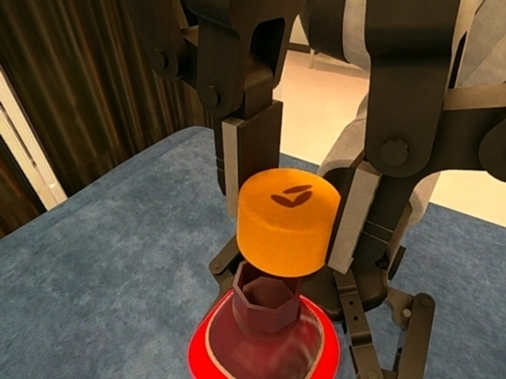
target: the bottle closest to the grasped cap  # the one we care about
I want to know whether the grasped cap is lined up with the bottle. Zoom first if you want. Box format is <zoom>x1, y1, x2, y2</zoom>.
<zoom>170, 159, 390, 379</zoom>
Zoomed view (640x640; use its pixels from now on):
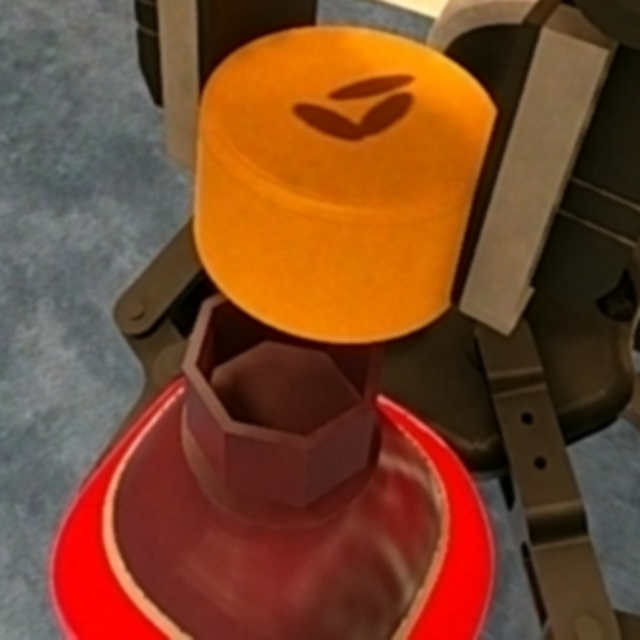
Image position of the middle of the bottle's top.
(285, 351)
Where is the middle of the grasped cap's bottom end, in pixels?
(331, 230)
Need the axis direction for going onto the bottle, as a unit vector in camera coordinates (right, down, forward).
[0.00, 0.77, 0.64]
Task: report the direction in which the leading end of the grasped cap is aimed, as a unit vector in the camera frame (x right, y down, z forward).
[-0.05, 0.80, 0.60]
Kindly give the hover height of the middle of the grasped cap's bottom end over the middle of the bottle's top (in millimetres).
19
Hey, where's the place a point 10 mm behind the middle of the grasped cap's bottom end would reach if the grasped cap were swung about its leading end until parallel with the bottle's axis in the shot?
(338, 166)
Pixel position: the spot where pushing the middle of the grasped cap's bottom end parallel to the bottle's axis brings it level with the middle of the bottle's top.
(321, 330)
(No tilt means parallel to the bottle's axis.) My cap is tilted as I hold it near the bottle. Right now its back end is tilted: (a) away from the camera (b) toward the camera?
a
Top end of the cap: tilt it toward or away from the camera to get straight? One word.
toward
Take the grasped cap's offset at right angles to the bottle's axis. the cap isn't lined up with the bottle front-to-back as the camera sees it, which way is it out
back, away from the camera
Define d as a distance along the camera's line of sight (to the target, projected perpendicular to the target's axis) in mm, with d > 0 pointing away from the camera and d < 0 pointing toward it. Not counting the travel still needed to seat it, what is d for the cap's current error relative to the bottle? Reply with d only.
4
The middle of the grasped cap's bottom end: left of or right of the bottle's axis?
right
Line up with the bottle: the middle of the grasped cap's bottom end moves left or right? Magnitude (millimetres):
4 mm left
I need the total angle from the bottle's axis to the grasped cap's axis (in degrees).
4
